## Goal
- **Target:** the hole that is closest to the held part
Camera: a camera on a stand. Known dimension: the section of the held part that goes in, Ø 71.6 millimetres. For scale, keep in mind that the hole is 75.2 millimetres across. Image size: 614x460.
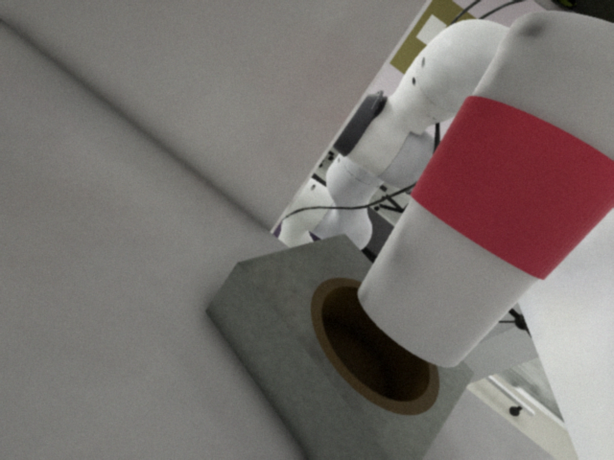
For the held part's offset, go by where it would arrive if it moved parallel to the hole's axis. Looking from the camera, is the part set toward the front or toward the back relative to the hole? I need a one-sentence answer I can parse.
It is set toward the back.
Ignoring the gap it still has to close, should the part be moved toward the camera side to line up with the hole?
Yes
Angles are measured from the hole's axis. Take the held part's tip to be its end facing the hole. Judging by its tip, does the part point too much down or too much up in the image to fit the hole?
down
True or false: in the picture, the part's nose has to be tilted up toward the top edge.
True
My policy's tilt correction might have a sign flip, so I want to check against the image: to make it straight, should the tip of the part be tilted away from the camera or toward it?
The tip should be tilted away from the camera.
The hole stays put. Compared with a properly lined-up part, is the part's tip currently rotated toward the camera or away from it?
The tip is rotated 10° toward the camera.
